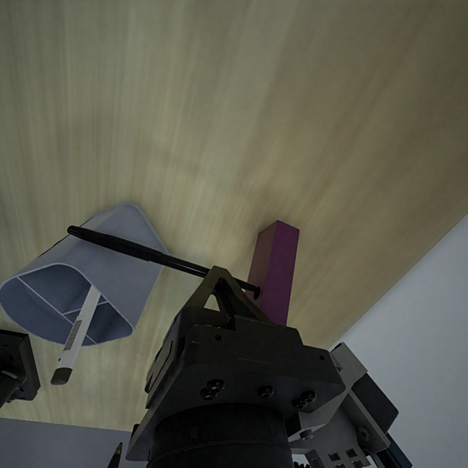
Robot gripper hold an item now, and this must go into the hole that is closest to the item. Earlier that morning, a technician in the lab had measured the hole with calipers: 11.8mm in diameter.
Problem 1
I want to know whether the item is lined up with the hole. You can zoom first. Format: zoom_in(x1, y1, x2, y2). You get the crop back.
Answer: zoom_in(190, 220, 290, 320)
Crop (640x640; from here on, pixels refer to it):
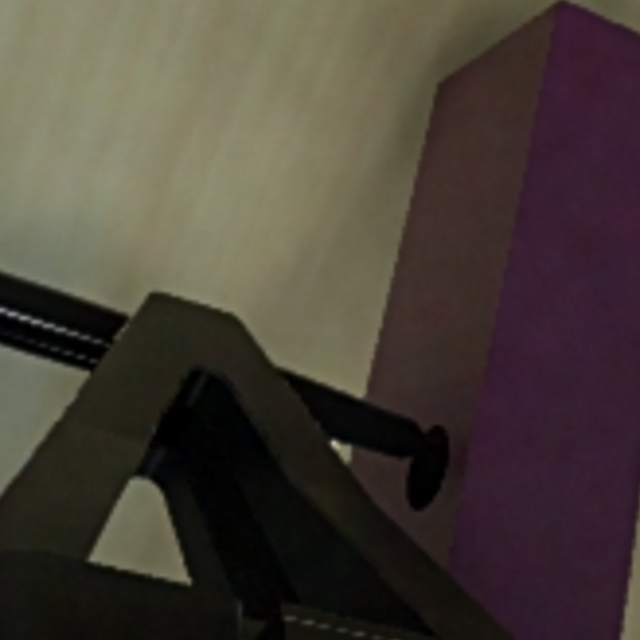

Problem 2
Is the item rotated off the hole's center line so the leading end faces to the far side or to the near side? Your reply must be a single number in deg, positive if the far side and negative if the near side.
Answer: 0

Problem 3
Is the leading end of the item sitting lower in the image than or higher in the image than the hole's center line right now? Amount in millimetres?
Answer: Higher, 2.8 mm

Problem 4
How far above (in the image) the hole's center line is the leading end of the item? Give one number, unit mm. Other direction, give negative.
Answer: 2.8
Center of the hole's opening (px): (427, 467)
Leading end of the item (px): (419, 442)
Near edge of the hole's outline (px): (445, 474)
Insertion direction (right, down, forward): [0.90, 0.37, 0.23]
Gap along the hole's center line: 1.5 mm
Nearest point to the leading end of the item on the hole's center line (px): (417, 464)
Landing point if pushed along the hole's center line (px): (428, 446)
